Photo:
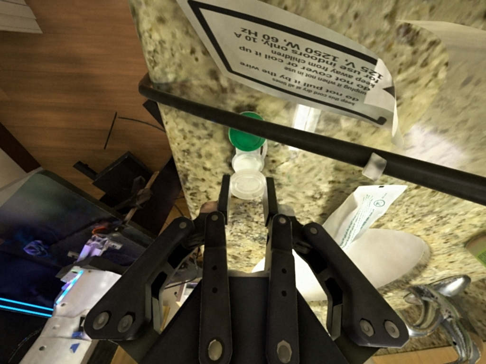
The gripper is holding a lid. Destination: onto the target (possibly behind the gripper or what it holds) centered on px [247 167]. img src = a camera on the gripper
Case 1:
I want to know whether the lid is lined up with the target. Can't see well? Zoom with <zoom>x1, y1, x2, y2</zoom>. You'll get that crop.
<zoom>190, 120, 290, 220</zoom>
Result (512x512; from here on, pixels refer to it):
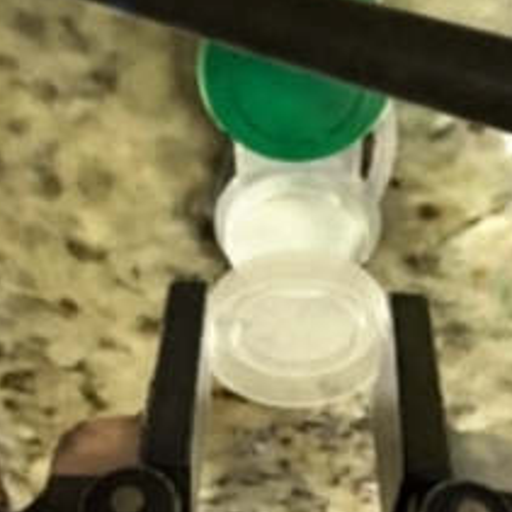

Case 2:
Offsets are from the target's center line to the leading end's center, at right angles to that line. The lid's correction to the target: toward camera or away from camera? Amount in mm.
Toward camera, 1.7 mm.

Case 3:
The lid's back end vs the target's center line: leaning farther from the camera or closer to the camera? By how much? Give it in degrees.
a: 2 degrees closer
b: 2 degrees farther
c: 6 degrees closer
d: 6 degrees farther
d

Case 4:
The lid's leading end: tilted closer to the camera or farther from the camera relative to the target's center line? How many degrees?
6 degrees closer

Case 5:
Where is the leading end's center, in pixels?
(296, 317)

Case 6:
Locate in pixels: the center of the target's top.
(296, 246)

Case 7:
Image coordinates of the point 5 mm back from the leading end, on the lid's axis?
(296, 338)

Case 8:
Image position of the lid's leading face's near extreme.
(298, 248)

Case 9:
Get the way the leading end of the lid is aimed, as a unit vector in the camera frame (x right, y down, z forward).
[0.04, -0.72, 0.70]

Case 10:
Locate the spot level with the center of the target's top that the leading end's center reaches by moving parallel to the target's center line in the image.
(298, 253)

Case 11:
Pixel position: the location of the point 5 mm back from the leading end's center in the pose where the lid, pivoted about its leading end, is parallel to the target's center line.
(296, 336)
